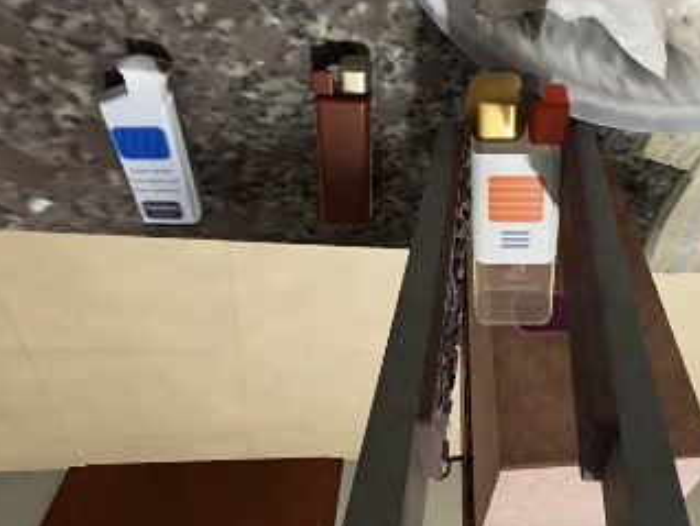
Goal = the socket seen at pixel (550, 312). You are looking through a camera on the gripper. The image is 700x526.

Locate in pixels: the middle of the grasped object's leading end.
(513, 311)
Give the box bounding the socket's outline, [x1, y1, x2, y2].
[513, 293, 589, 331]
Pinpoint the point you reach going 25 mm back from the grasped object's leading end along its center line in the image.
(514, 246)
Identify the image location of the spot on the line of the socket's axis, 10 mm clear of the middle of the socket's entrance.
(557, 292)
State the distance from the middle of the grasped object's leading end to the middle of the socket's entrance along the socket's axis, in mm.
15.5
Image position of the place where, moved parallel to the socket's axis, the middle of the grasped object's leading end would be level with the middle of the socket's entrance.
(505, 342)
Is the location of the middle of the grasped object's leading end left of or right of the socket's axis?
Left
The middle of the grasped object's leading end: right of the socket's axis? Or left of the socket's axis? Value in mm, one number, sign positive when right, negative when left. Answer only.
-10.2
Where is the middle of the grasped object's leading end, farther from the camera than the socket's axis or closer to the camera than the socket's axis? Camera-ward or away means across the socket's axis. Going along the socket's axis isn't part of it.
Closer
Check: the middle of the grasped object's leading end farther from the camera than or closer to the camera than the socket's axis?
Closer
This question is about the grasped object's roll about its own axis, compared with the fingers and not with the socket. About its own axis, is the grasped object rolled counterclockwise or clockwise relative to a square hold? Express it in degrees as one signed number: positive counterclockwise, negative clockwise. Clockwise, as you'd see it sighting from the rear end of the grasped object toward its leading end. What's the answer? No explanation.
0.7
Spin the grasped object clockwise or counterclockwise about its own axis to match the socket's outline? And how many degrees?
5.8° counterclockwise
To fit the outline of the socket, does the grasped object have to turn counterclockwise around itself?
Yes
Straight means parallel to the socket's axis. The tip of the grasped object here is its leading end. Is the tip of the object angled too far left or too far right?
Too far right
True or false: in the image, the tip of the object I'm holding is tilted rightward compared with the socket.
True
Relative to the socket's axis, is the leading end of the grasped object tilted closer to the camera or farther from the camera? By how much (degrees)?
0.8° closer
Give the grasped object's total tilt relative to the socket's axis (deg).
8.4
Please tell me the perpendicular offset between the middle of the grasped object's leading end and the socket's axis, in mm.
17.3
